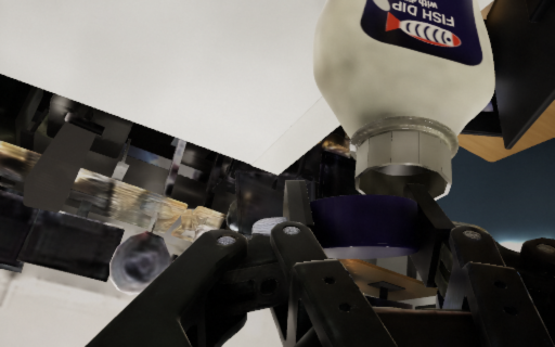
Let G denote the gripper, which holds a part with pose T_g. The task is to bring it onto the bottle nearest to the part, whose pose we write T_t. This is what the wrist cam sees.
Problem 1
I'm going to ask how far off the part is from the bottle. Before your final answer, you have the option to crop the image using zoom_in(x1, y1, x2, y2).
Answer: zoom_in(190, 37, 500, 347)
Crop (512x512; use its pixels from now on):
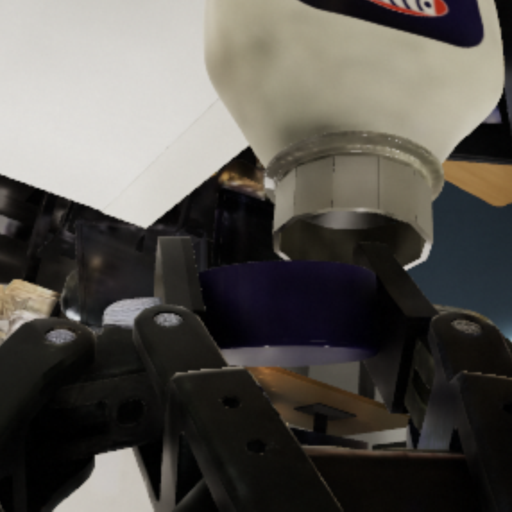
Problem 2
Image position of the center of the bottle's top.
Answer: [350, 246]
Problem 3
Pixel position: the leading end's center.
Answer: [278, 279]
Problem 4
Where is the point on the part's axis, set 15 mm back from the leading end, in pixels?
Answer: [280, 348]
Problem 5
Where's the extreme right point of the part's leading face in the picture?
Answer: [376, 277]
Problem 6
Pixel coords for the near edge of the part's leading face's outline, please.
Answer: [276, 257]
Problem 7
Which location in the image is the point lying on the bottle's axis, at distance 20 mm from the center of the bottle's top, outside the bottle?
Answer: [348, 329]
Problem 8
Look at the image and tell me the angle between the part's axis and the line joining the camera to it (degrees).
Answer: 77.7 deg
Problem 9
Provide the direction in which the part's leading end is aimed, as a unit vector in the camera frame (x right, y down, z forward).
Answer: [0.02, -0.96, 0.29]
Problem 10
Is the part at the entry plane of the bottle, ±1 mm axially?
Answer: no
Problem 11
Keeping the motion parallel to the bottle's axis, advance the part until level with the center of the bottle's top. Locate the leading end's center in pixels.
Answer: [281, 233]
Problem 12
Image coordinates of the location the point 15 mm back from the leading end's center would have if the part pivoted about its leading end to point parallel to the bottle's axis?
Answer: [273, 345]
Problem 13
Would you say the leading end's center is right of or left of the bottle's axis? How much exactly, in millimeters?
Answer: left, 15.2 mm
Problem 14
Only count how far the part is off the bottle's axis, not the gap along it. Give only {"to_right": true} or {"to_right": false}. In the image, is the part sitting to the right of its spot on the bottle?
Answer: {"to_right": false}
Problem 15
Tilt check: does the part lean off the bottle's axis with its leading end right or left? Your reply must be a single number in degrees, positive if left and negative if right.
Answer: +5.3
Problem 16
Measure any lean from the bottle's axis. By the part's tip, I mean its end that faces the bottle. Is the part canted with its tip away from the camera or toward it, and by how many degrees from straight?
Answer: Tip toward the camera, 12.2°
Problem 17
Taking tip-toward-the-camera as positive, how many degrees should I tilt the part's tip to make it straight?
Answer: -12.2 degrees
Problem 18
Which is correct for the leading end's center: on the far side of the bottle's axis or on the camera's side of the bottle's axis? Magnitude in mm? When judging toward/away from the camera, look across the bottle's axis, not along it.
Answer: camera's side, 4.5 mm
